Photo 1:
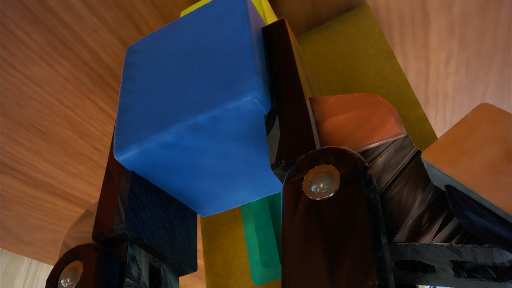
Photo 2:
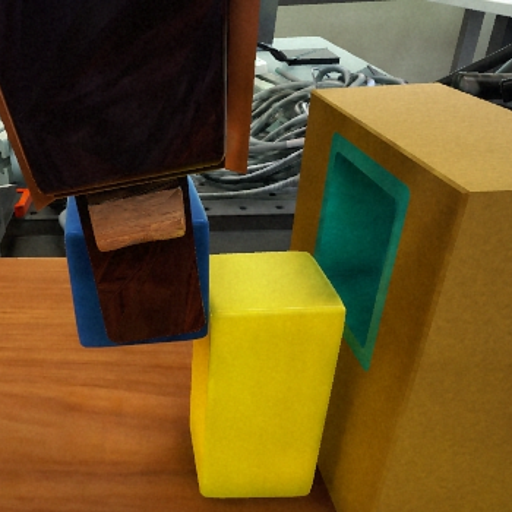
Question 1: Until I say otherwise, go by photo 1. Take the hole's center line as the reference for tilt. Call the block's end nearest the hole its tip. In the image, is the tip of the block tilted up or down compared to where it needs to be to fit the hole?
down

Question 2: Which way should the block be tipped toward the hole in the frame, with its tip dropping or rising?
rising

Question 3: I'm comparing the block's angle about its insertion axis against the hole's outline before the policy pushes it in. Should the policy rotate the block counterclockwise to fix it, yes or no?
Yes.
